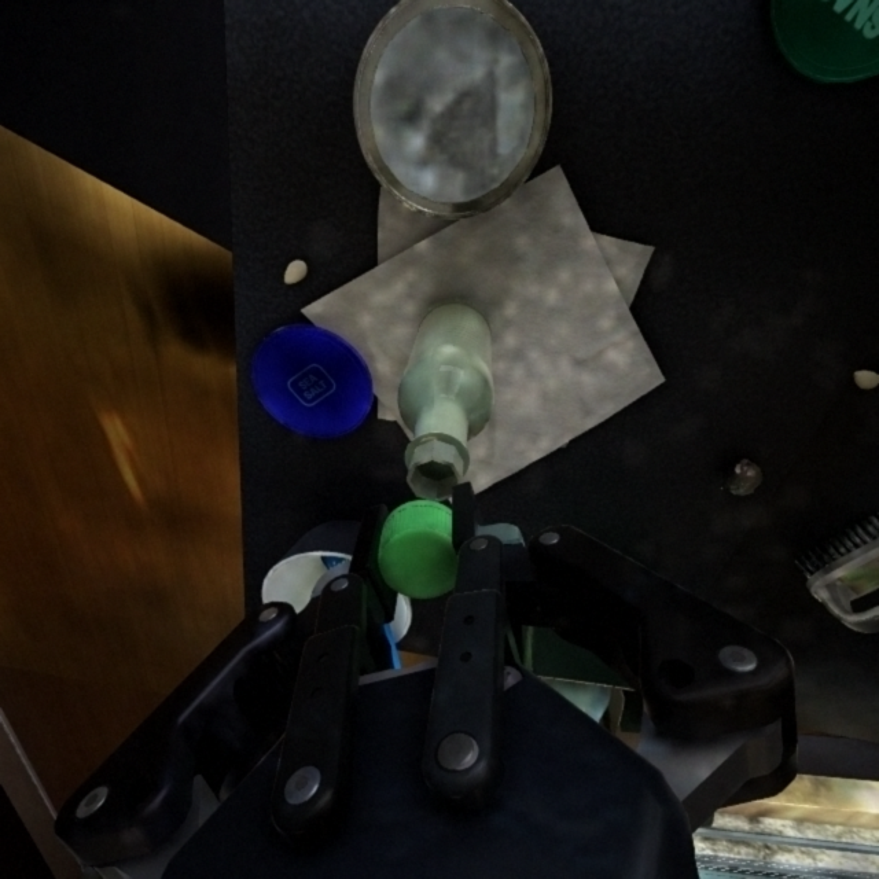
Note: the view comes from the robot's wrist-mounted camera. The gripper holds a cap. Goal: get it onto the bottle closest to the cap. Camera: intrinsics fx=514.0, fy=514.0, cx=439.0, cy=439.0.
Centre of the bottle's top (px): (434, 480)
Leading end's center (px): (423, 535)
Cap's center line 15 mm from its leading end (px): (421, 563)
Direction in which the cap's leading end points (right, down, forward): [-0.01, -0.37, 0.93]
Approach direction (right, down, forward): [0.09, -0.52, 0.85]
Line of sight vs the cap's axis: 32°
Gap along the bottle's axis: 33.8 mm
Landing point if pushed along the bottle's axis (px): (433, 474)
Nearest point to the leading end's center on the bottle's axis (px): (424, 542)
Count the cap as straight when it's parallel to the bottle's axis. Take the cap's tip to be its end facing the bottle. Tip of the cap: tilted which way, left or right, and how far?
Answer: 4° to the left
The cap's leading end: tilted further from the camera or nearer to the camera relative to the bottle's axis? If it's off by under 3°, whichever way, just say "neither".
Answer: Further
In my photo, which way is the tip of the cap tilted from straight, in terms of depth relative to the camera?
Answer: Away from the camera
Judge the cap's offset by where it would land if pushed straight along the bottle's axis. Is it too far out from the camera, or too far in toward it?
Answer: Too far in toward the camera, 2.6 mm.
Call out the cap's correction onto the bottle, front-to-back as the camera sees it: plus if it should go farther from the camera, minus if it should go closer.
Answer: +2.6 mm
